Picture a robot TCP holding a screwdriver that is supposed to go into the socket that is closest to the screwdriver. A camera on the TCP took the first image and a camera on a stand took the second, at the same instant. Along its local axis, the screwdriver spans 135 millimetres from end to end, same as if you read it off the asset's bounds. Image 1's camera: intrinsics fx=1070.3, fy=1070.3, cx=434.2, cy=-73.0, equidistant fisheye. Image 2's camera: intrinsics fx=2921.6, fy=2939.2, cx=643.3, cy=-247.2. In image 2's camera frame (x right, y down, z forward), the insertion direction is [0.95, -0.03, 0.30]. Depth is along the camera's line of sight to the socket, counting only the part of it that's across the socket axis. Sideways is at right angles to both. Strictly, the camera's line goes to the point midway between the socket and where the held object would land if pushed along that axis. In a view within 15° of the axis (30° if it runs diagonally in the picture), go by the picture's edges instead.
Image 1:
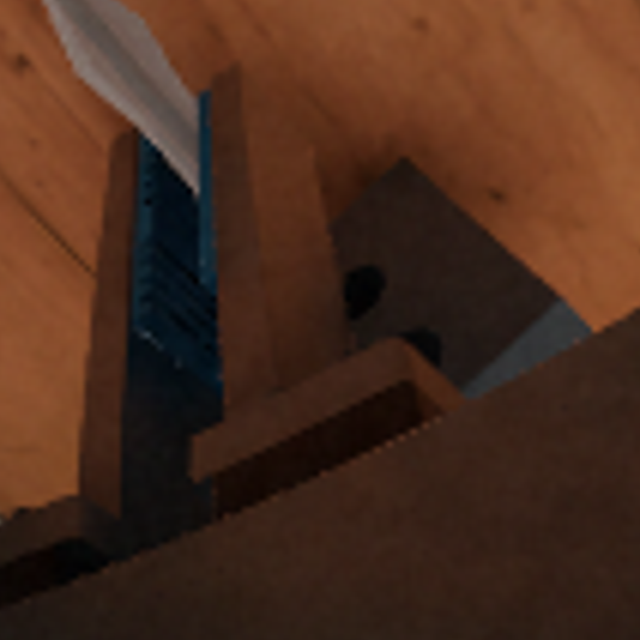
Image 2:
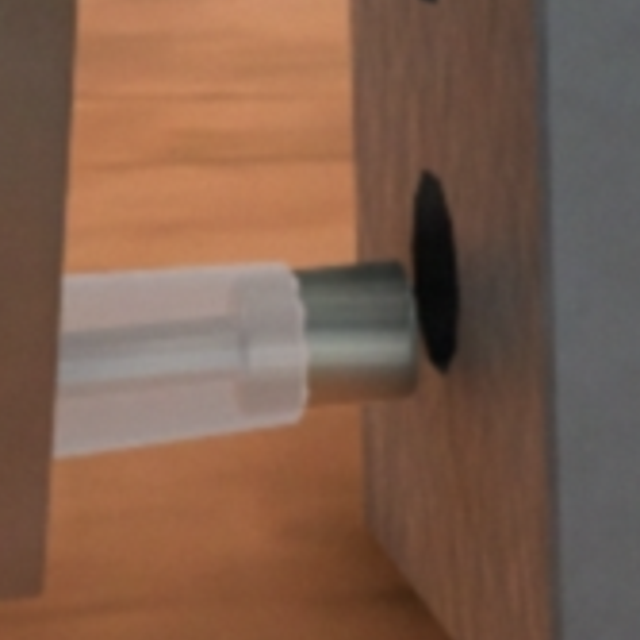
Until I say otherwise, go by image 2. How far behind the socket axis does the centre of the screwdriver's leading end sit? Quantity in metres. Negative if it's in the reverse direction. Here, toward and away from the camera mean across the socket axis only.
-0.0029
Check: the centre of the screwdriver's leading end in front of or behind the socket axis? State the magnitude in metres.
In front, 0.0029 m
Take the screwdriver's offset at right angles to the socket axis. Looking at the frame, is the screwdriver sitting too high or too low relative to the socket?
Too low
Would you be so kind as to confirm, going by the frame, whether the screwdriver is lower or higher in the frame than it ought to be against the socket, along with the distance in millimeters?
Lower, 3.5 mm
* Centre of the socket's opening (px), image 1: (356, 292)
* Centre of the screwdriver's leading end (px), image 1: (327, 290)
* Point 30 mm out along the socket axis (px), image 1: (255, 192)
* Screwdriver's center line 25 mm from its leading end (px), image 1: (246, 203)
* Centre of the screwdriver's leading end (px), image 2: (407, 329)
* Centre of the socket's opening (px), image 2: (434, 271)
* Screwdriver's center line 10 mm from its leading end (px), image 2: (250, 345)
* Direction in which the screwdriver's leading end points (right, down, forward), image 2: [0.96, -0.05, 0.27]
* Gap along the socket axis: 0.0027 m
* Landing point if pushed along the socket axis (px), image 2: (448, 325)
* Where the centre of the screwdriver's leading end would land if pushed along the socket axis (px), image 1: (336, 298)
